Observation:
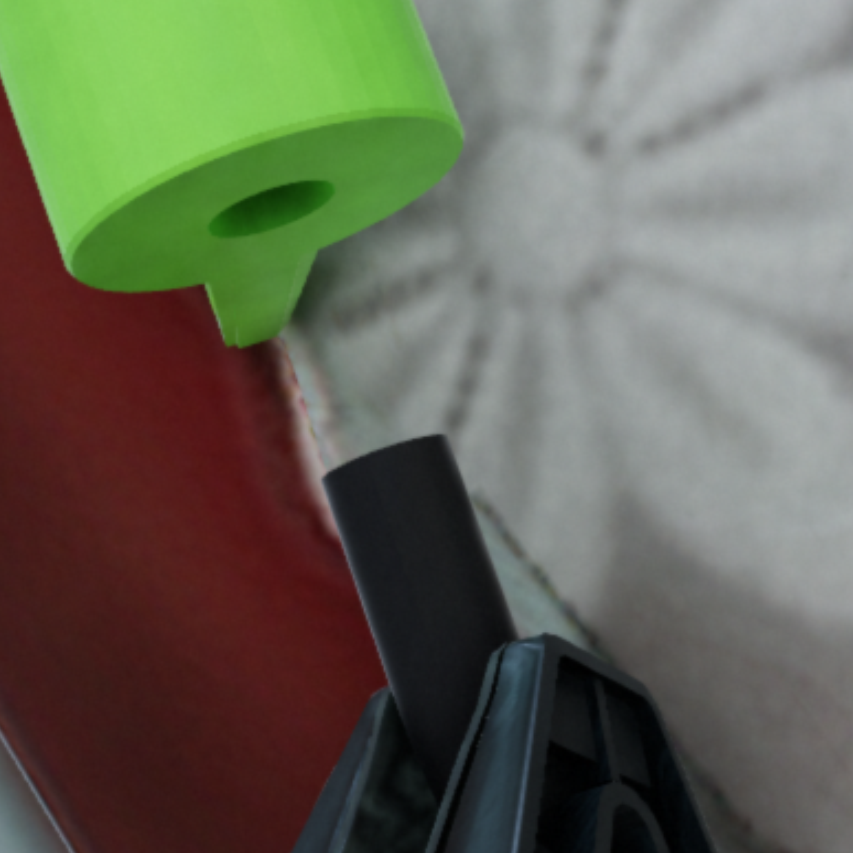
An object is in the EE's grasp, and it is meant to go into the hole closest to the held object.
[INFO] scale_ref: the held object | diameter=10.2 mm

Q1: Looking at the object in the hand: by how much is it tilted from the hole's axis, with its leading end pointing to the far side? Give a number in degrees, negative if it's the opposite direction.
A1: 1
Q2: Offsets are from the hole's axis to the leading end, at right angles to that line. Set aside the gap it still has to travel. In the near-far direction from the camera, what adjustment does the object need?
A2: Move it farther from the camera.
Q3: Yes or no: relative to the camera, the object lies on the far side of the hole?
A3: No
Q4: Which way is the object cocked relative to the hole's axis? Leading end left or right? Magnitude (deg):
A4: 1° right
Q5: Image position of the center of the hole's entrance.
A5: (272, 209)
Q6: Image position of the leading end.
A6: (384, 459)
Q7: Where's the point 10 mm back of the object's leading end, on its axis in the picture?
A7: (428, 583)
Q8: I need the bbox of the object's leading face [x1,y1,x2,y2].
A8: [320, 434, 448, 483]
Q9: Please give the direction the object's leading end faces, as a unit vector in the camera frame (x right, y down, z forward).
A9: [-0.34, -0.92, 0.18]
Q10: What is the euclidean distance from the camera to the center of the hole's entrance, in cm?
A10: 14.5 cm
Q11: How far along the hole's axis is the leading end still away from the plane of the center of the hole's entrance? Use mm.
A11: 24 mm
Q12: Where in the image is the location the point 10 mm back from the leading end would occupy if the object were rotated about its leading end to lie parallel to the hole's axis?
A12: (430, 582)
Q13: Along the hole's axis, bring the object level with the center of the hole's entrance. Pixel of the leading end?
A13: (279, 171)
